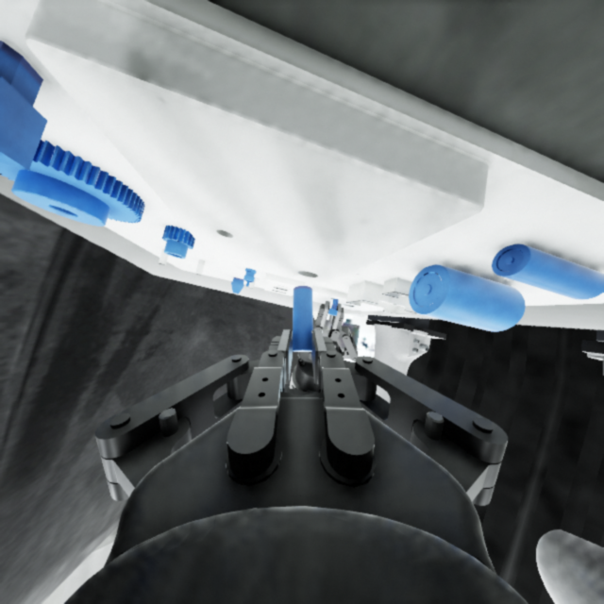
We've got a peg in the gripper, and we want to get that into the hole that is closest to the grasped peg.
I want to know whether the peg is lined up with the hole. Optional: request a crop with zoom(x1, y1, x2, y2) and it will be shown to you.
zoom(230, 240, 350, 360)
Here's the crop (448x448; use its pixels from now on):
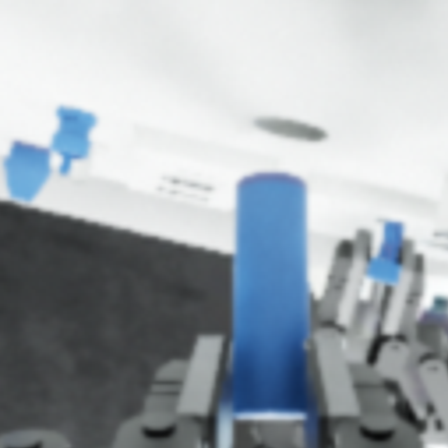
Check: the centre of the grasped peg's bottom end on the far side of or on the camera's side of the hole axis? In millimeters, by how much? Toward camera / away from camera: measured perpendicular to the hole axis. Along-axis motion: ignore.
Can't tell exactly from this view: probably between 6.0 mm to the camera's side and 8.0 mm to the far side. A closer look or another angle would help.
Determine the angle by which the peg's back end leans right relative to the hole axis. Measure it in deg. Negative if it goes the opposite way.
11
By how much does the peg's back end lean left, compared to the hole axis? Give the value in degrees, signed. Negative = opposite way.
-11
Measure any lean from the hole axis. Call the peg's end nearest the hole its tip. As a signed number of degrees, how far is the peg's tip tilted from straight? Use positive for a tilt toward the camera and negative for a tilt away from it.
-12°
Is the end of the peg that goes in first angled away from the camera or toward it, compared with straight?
away
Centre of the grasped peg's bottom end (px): [271, 184]
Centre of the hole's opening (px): [290, 129]
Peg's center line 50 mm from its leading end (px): [270, 415]
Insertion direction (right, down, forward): [0.20, -0.97, 0.10]
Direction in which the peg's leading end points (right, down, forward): [0.00, -0.95, 0.30]
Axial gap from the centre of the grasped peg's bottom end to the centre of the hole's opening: 12.1 mm
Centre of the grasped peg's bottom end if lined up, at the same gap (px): [279, 183]
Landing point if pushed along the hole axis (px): [282, 131]
